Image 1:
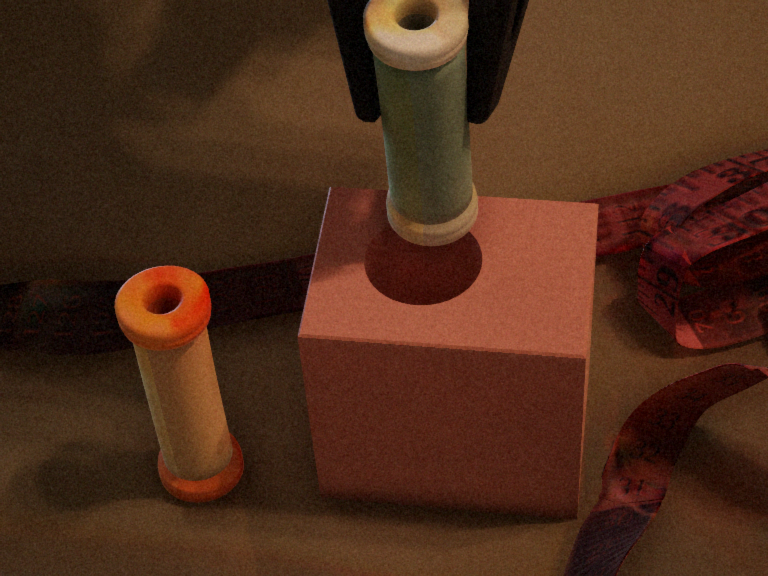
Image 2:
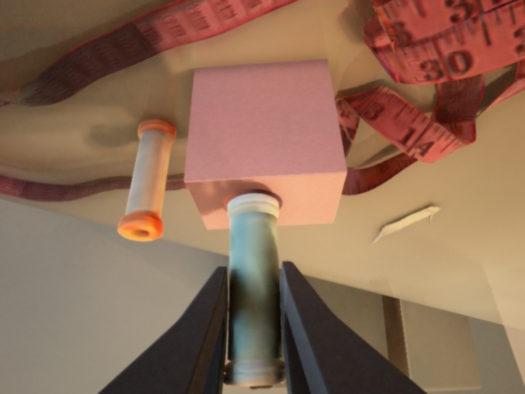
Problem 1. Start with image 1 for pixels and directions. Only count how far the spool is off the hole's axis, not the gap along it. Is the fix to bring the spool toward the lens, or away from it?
Toward the lens, 8.6 mm.
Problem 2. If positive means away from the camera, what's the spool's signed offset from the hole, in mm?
+8.6 mm
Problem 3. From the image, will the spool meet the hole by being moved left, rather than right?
Yes
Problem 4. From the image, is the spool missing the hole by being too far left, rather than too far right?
No
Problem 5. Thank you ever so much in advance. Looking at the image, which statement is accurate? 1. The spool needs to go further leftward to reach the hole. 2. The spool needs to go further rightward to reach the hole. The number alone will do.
1
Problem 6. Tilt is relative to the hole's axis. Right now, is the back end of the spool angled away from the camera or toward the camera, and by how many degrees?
Toward the camera, 5 degrees
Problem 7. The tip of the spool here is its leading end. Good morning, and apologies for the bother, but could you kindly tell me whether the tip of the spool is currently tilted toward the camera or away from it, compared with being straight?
Away
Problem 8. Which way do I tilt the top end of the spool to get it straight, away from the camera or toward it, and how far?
Away from the camera, 5 degrees
